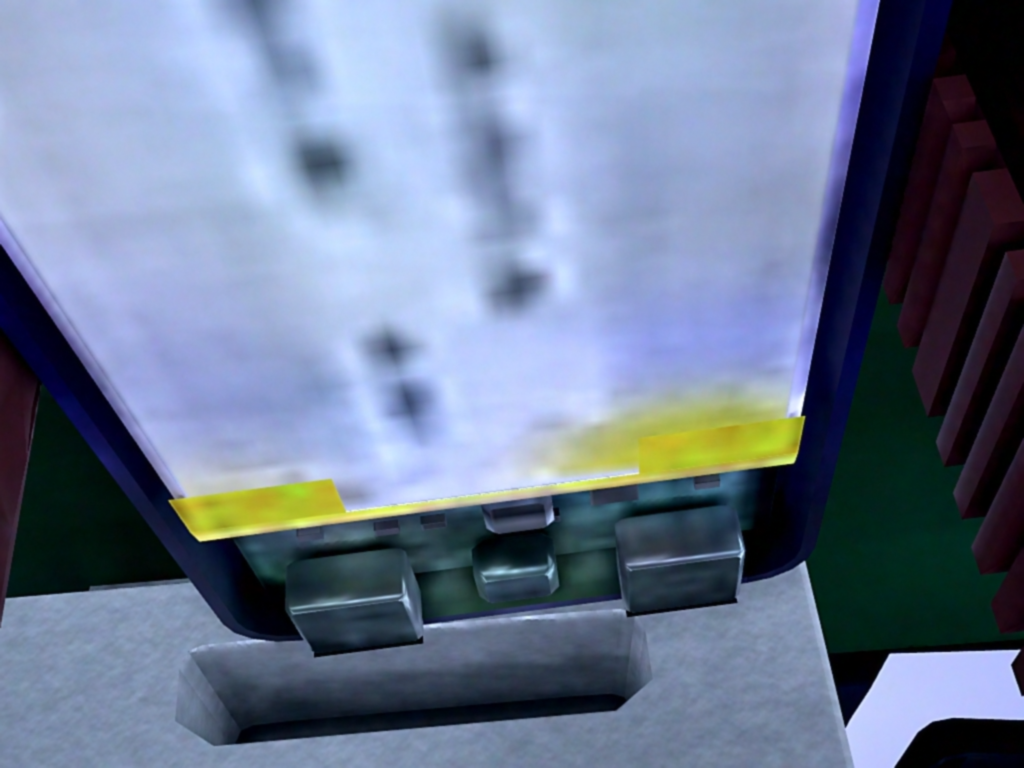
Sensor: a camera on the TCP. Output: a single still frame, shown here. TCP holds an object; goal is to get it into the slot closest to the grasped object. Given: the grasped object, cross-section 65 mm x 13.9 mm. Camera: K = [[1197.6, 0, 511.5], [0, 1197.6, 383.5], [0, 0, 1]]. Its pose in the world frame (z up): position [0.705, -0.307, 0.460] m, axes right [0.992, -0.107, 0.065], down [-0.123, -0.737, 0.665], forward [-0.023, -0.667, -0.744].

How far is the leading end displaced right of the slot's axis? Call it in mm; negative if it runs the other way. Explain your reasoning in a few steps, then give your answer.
Leading end at (519, 583), slot at (413, 675)
Gap along the axis ≈ 33.5 mm
Pushed straight in, it lands at (526, 686)
Its miss has a component of 108.8 px right
Scale that way ≈ 7.21 px/mm
Offset = 108.8 / 7.21 = 15.1 mm
Answer: 15.1
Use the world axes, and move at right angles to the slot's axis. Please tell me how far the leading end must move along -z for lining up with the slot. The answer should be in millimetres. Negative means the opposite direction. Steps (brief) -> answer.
Move right ≈ -15.1 mm, along [0.99, -0.03, -0.10]
Move farther from the camera ≈ 4.5 mm, along [-0.09, 0.24, -0.97]
z: -15.1 × -0.1 + 4.5 × -0.97 = -2.9 mm
Answer: 2.9
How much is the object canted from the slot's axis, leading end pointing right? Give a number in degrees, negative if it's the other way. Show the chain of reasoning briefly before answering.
Leading end at (519, 583)
50 mm back along its center line: (463, 322)
If it were straight, that would be at (504, 320)
The difference has a component of 39.7 px left
At about 12.33 px/mm, that's 39.7 / 12.33 = 3.2 mm
Its tail end leans asin(3.2 / 50) = 4° that way, so its leading end points right
Answer: 4
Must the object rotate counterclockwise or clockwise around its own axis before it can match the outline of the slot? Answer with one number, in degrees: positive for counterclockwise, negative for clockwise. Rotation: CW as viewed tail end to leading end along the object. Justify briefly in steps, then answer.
Across its leading end, its midline runs from (269, 616) to (773, 550)
Matched to the slot, that would run from (269, 612) to (774, 554)
So it's rolled about 1° counterclockwise
Answer: -1
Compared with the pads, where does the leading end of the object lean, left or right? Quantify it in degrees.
0°
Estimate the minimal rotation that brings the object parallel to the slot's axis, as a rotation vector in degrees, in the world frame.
[0, 1, -4]
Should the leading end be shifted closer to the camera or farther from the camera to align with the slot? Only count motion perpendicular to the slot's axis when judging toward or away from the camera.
farther
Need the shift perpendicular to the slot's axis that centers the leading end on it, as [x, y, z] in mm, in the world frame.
[-15.4, 1.6, -2.8]
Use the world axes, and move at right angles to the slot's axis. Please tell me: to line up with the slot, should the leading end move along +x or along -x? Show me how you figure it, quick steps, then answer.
Move right ≈ -15.1 mm, along [0.99, -0.03, -0.10]
Move farther from the camera ≈ 4.5 mm, along [-0.09, 0.24, -0.97]
x: -15.1 × 0.99 + 4.5 × -0.09 = -15.4 mm
Answer: -x
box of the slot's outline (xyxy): [175, 609, 652, 743]
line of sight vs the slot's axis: 22°
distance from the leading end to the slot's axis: 15.7 mm
